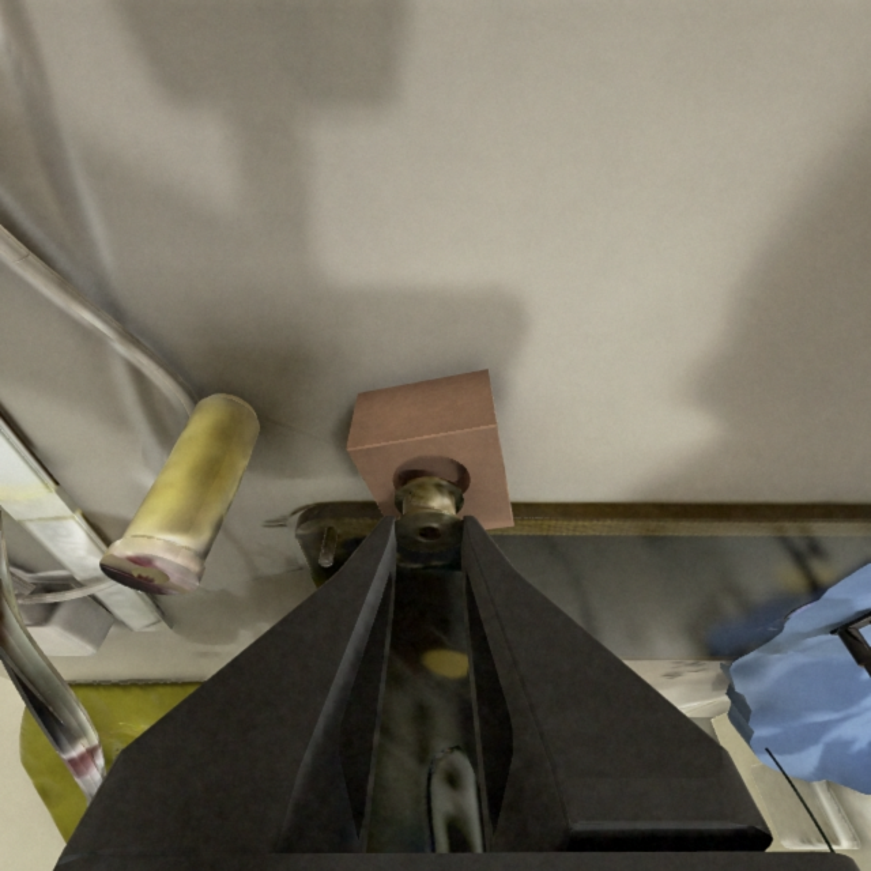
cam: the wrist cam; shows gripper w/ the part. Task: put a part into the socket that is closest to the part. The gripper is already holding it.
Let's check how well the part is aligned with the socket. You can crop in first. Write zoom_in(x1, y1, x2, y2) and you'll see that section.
zoom_in(350, 410, 500, 560)
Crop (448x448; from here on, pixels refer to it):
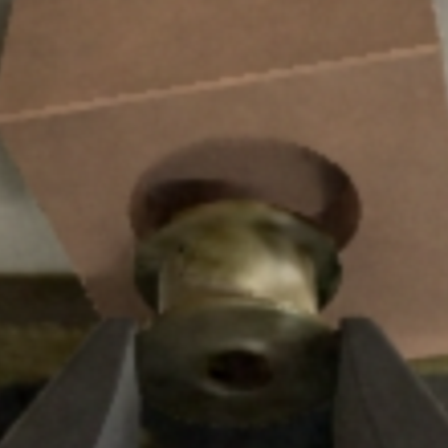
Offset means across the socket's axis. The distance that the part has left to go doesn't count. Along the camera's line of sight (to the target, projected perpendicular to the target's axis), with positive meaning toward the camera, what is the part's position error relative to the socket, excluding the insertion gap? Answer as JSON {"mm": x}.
{"mm": -5.0}
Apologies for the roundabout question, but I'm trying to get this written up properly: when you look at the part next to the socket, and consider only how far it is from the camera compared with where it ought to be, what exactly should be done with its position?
Move it closer to the camera
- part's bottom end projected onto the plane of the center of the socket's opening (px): (238, 246)
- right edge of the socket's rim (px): (361, 215)
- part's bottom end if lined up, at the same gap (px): (244, 237)
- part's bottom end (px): (237, 268)
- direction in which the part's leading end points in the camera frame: [-0.01, -0.69, 0.72]
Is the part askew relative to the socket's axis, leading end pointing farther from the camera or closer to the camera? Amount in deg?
farther, 1°
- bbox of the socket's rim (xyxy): [128, 136, 361, 283]
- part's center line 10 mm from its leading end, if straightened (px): (236, 356)
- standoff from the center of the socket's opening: 2.7 mm
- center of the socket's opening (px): (244, 215)
